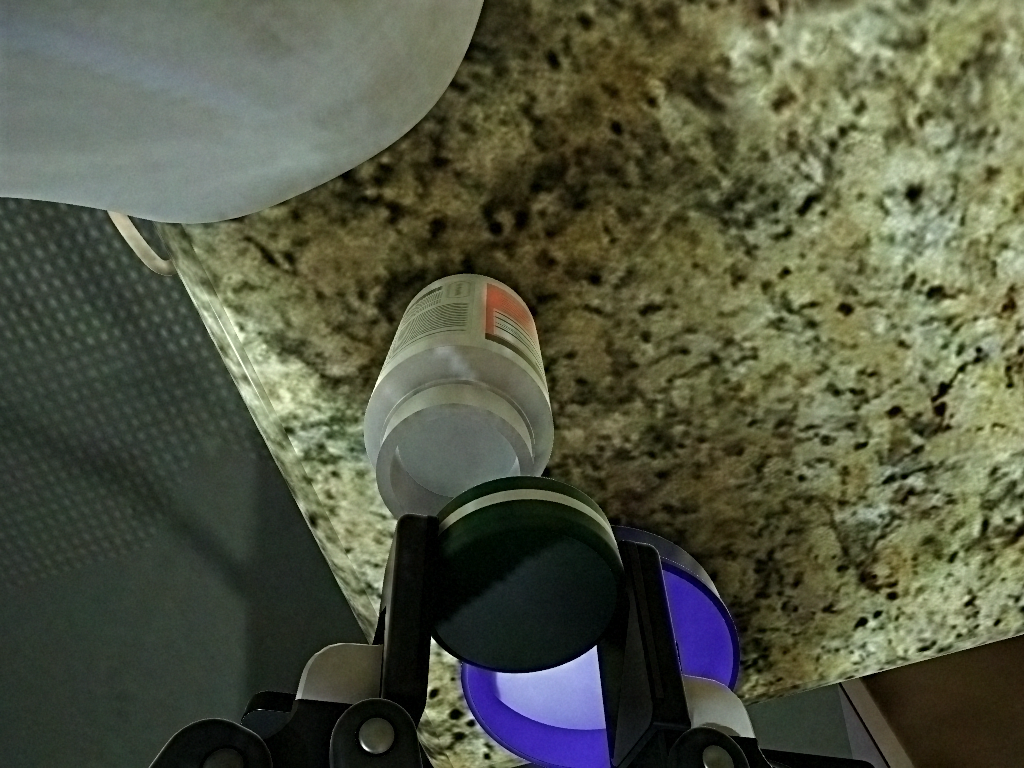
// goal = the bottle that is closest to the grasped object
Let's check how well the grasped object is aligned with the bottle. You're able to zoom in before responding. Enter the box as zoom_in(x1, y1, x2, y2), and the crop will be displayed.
zoom_in(180, 250, 680, 750)
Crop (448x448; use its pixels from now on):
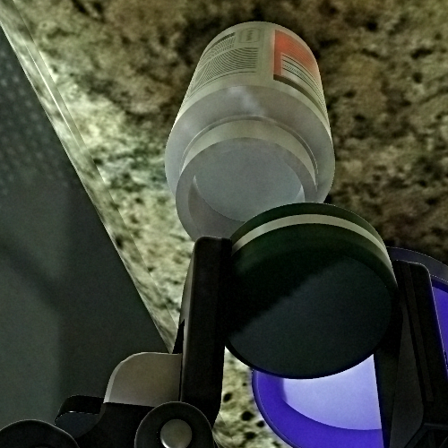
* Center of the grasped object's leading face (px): (302, 272)
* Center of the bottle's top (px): (246, 202)
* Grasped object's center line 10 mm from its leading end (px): (306, 304)
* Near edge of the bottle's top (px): (246, 136)
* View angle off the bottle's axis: 29 degrees
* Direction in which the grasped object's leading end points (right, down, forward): [-0.08, -0.47, 0.88]
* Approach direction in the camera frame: [-0.02, -0.37, 0.93]
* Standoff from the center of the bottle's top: 27.5 mm
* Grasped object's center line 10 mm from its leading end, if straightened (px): (304, 300)
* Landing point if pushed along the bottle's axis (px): (299, 212)

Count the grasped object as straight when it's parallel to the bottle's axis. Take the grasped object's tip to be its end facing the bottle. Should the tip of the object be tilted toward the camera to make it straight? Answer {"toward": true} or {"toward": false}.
{"toward": false}

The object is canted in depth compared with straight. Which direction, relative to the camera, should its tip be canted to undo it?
Away from the camera

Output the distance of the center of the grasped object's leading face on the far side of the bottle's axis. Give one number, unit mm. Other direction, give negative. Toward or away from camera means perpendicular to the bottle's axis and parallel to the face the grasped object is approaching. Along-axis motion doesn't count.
2.8

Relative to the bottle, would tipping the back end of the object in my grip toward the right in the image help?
No

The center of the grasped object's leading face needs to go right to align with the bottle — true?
No

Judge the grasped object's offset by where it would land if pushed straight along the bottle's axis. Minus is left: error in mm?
14.2 mm
